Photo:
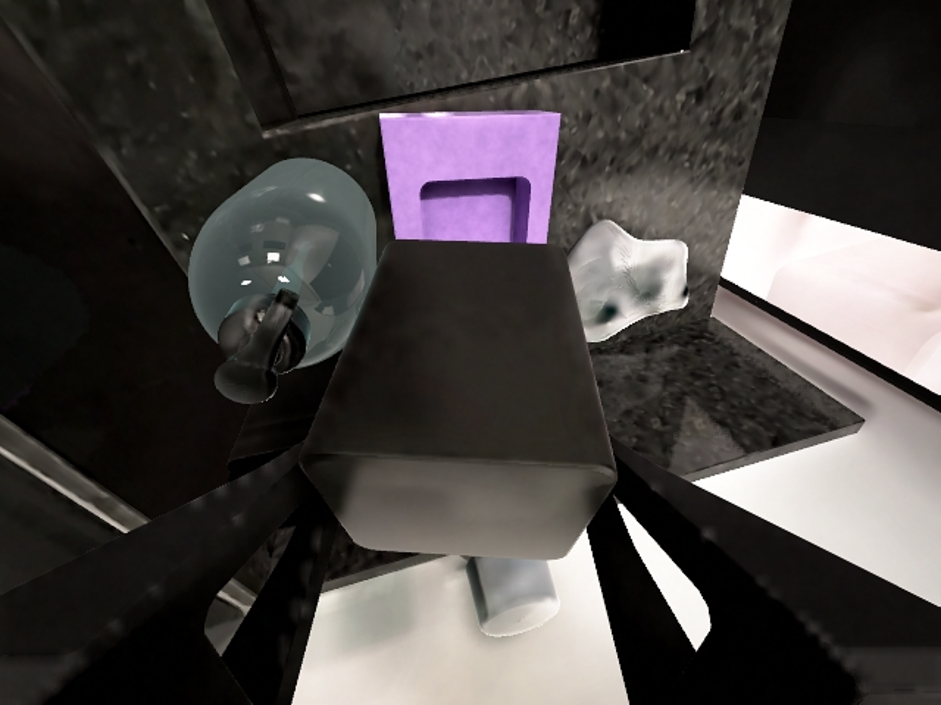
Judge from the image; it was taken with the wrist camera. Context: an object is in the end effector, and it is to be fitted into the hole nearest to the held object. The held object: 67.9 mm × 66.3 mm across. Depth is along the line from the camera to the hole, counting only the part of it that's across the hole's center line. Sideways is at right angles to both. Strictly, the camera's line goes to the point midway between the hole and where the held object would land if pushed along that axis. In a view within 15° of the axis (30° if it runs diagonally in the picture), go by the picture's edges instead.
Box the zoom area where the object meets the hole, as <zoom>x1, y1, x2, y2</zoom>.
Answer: <zoom>200, 20, 740, 560</zoom>
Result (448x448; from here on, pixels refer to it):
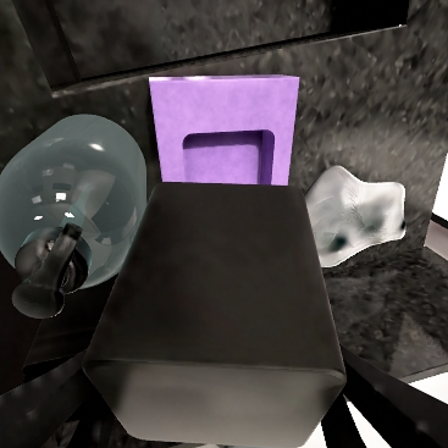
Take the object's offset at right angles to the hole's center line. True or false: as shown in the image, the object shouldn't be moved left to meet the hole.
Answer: True
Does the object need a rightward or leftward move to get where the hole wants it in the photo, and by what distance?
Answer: Rightward, 20.0 mm
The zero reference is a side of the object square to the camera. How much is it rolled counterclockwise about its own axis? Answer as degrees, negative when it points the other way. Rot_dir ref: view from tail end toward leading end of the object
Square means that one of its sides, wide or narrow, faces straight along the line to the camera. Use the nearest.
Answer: +3
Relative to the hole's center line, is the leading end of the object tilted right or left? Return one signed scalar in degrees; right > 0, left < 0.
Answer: +18
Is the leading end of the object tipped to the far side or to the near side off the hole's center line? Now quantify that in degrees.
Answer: 3 degrees to the near side
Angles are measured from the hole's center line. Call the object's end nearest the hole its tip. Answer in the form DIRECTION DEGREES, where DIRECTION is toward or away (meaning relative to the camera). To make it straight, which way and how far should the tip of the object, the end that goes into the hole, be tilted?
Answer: away 3
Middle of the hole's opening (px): [229, 178]
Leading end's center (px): [227, 242]
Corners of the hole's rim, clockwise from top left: [181, 134], [275, 129], [268, 214], [189, 222]
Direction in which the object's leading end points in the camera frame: [0.05, -0.72, 0.69]
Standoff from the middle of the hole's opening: 97.3 mm
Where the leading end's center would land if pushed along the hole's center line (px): [200, 180]
